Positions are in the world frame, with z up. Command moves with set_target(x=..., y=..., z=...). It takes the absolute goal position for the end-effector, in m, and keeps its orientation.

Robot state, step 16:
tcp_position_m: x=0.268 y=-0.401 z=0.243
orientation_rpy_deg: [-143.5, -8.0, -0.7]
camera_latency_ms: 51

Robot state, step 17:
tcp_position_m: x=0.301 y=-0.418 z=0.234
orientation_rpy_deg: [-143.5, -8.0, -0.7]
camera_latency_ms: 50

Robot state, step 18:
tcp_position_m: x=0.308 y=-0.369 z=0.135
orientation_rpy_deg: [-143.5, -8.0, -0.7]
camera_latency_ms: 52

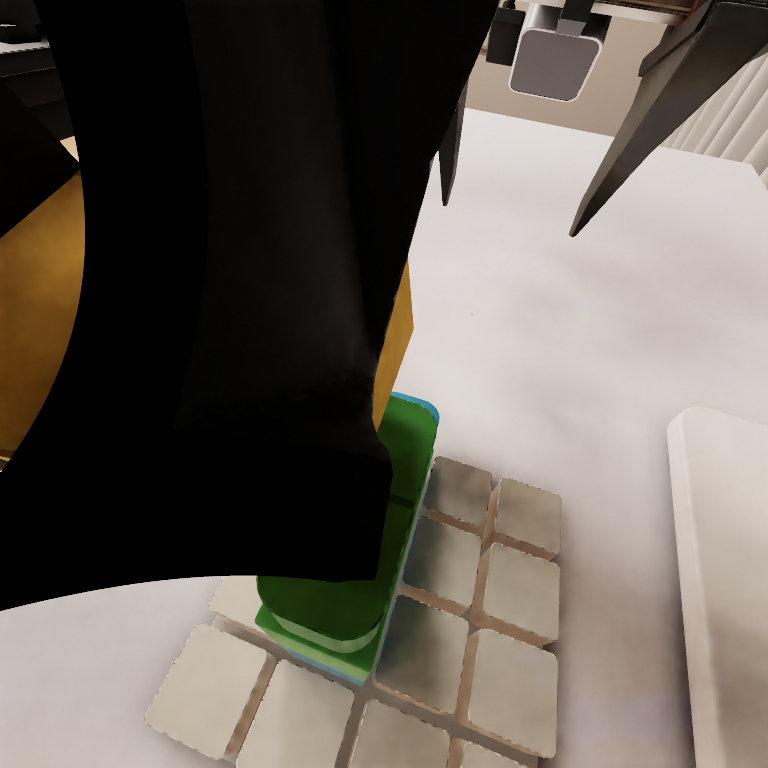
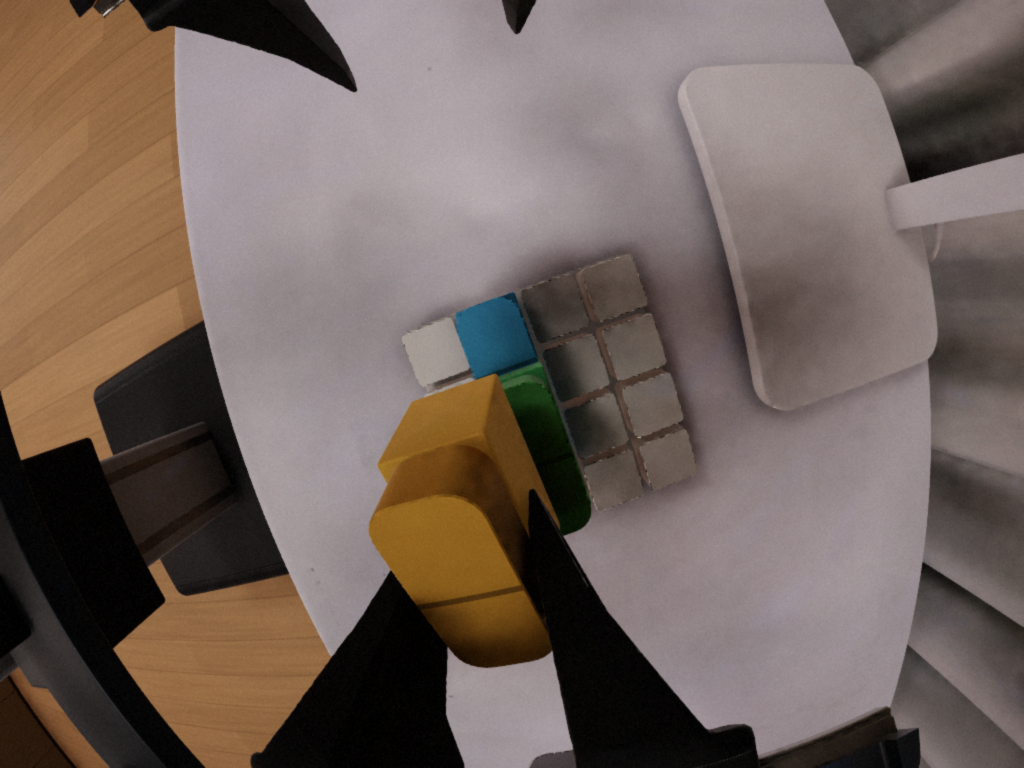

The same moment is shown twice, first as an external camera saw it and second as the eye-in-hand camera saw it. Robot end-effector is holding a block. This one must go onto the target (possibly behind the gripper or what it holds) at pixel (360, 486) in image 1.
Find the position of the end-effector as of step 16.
x=0.268 y=-0.401 z=0.243

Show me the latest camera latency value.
52 ms

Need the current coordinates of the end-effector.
x=0.308 y=-0.369 z=0.135

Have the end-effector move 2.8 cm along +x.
set_target(x=0.336, y=-0.369, z=0.135)

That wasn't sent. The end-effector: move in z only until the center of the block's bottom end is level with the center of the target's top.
set_target(x=0.308, y=-0.369, z=0.124)
